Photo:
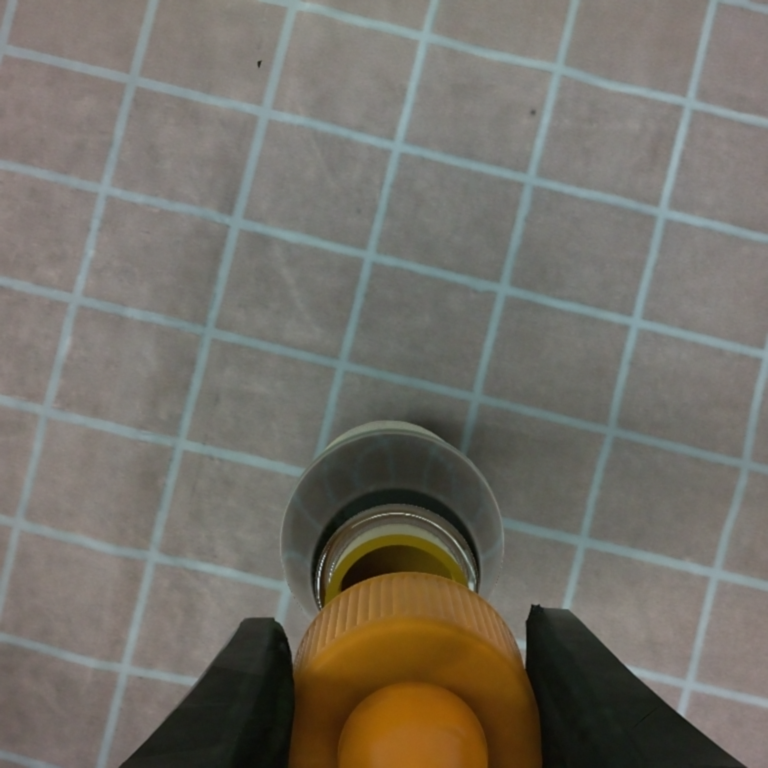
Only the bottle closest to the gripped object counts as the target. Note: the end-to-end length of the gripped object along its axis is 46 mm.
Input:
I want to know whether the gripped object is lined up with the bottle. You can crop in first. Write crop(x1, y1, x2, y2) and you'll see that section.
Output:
crop(290, 398, 660, 768)
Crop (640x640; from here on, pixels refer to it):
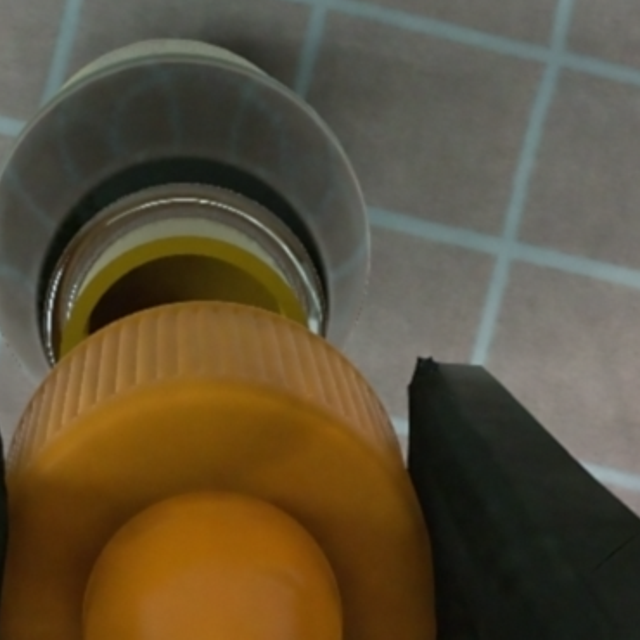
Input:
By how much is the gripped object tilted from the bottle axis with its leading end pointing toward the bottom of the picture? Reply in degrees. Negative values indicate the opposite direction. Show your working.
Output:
Leading end at (204, 498)
20 mm back along its center line: (215, 620)
If it were straight, that would be at (215, 602)
The difference has a component of 17.7 px toward the bottom of the picture
At about 15.68 px/mm, that's 17.7 / 15.68 = 1.1 mm
Its rear end leans asin(1.1 / 20) = 3° that way, so its leading end points toward the top of the picture
Final answer: -3
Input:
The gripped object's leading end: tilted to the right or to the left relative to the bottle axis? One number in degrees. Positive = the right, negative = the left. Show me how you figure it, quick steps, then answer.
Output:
Leading end at (204, 498)
20 mm back along its center line: (215, 620)
If it were straight, that would be at (215, 602)
The difference has a component of 0.1 px to the right
At about 15.6 px/mm, that's 0.1 / 15.6 = 0.0 mm
Its rear end leans asin(0.0 / 20) = 0° that way
Final answer: 0
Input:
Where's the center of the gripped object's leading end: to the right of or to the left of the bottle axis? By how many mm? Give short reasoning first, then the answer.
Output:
Leading end at (204, 498), bottle at (187, 363)
Gap along the axis ≈ 32.6 mm
Pushed straight on, it lands at (193, 389)
Its miss has a component of 5.9 px to the right
Scale that way ≈ 10.11 px/mm
Offset = 5.9 / 10.11 = 0.6 mm
Final answer: 0.6 mm right
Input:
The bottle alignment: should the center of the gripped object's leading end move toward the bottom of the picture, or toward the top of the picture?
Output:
Up
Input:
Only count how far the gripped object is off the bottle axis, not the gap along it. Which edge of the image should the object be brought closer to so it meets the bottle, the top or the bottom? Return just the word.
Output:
top
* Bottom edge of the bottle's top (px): (187, 493)
